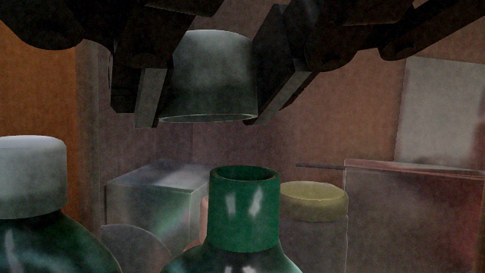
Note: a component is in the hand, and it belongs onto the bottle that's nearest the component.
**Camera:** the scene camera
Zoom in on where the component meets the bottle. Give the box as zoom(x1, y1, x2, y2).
zoom(100, 0, 360, 260)
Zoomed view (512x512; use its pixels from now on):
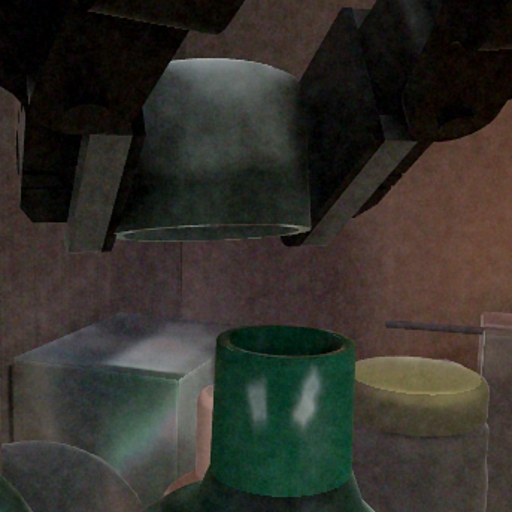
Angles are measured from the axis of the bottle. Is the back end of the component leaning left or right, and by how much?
Left, 4°
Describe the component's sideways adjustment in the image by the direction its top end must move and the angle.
Right, 4°
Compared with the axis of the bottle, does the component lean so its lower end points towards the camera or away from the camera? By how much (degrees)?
Towards, 12 deg
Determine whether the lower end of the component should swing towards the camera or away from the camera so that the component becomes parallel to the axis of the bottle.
Away
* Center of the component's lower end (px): (211, 233)
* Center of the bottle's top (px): (286, 340)
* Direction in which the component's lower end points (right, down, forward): [0.04, 1.00, -0.04]
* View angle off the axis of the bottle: 76 deg
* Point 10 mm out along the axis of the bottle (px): (288, 278)
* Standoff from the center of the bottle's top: 16.5 mm
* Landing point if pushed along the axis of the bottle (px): (209, 336)
